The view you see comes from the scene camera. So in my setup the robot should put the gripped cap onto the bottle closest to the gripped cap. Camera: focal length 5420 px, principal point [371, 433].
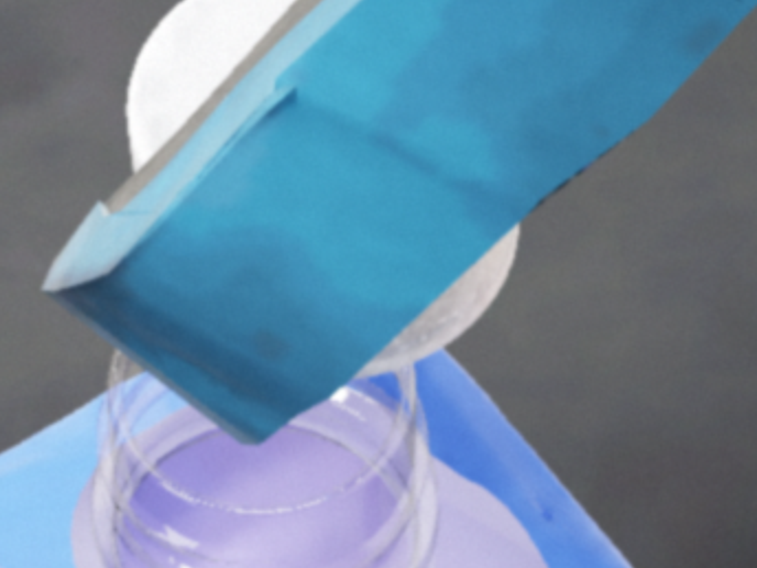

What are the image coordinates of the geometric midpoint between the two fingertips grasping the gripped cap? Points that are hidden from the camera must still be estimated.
[203, 165]
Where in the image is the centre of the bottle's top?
[262, 380]
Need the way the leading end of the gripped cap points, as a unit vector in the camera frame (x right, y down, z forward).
[0.07, 0.57, 0.82]
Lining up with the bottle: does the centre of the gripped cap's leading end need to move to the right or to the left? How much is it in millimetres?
Left, 6 mm
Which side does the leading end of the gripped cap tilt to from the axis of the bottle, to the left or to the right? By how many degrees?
Right, 7.0°
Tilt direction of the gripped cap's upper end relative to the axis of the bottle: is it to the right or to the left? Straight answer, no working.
Left
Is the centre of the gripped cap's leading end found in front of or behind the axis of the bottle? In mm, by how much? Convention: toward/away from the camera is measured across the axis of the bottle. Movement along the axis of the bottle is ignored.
Behind, 14 mm
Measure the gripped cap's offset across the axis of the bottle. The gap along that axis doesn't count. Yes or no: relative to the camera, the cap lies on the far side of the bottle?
Yes
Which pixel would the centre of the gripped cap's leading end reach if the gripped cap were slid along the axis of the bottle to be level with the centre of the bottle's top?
[326, 276]
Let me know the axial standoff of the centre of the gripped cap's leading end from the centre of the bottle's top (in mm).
9 mm
